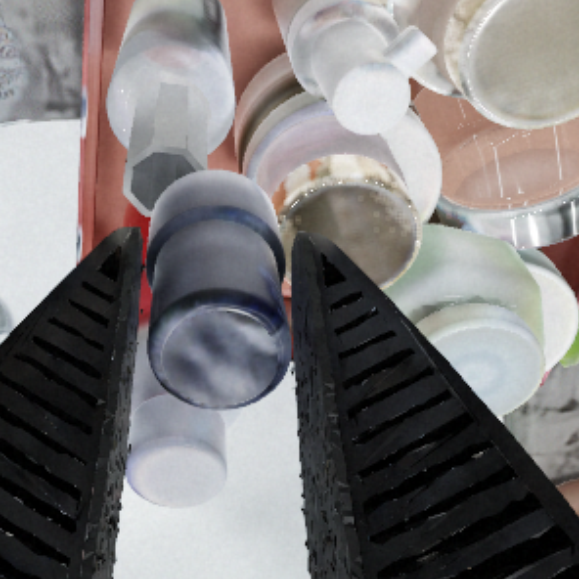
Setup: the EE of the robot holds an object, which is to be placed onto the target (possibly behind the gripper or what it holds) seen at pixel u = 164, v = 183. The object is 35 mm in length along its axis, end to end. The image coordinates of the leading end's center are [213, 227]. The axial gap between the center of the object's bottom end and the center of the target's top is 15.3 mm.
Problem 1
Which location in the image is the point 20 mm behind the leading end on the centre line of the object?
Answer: [216, 292]
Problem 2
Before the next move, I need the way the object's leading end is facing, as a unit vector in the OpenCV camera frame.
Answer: [0.05, -0.42, 0.91]
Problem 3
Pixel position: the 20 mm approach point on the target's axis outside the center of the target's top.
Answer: [159, 243]
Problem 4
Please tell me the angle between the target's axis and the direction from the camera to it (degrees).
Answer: 29°
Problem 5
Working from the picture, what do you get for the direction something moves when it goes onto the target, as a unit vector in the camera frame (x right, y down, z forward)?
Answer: [0.05, -0.50, 0.86]
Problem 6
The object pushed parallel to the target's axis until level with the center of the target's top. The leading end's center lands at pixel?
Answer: [211, 183]
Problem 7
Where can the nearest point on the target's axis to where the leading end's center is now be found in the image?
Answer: [161, 227]
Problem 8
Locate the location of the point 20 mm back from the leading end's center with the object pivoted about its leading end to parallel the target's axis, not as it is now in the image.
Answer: [216, 303]
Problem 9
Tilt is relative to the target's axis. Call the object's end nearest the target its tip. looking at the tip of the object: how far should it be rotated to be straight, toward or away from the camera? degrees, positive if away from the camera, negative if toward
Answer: -5°
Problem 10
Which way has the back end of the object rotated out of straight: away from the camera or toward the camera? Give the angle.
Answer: Toward the camera, 5°
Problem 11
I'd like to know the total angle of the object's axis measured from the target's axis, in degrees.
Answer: 5°
